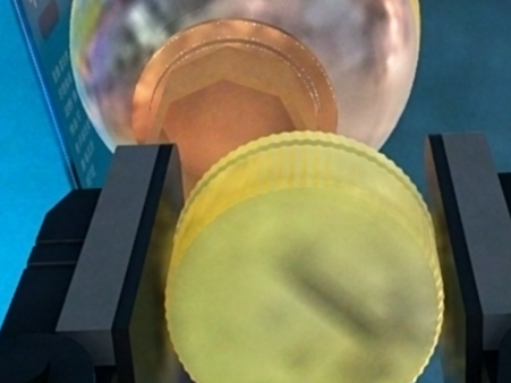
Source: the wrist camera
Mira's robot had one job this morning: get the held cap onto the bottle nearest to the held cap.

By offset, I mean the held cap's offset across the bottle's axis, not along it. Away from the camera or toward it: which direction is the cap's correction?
Away from the camera.
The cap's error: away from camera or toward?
Toward the camera.
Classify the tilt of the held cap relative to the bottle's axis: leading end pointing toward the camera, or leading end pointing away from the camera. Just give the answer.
Away
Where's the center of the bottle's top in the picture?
(229, 150)
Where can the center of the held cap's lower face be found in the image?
(305, 252)
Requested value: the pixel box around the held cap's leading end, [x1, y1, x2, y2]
[174, 129, 436, 369]
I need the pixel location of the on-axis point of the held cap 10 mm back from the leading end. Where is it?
(303, 294)
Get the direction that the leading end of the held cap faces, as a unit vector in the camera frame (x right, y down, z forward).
[-0.02, -0.25, 0.97]
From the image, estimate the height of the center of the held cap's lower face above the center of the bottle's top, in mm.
35.4 mm
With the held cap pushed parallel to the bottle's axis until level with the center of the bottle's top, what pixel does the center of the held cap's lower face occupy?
(310, 130)
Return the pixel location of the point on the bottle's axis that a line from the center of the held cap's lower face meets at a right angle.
(204, 276)
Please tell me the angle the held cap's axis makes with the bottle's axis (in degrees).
3°
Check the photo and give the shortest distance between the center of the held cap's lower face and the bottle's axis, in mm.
12.2 mm
